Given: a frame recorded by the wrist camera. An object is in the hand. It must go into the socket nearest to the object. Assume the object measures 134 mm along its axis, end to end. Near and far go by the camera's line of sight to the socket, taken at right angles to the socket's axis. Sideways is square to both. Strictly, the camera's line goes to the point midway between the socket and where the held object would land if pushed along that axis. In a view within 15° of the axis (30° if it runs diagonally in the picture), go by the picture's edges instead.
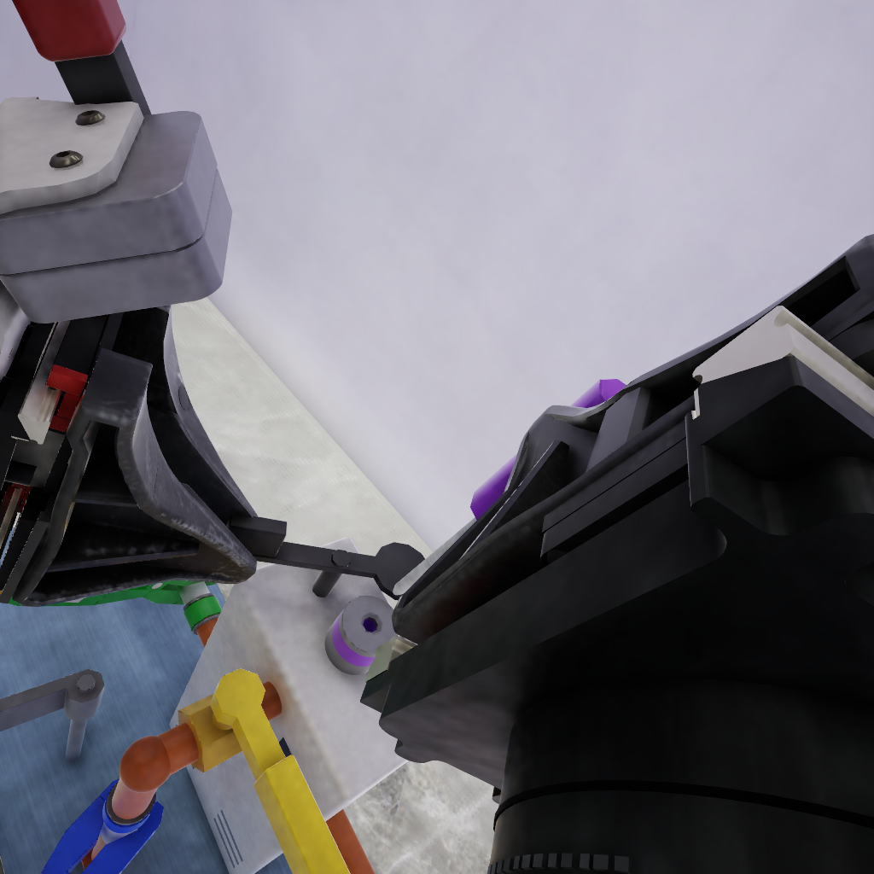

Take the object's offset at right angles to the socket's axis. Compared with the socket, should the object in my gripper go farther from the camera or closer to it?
It should go farther from the camera.

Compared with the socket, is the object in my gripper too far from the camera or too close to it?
It's too close to the camera.

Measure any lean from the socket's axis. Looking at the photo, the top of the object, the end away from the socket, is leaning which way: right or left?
right

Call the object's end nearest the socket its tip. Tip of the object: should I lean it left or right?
Right.

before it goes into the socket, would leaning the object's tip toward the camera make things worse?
no

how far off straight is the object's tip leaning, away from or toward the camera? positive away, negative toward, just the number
+2°
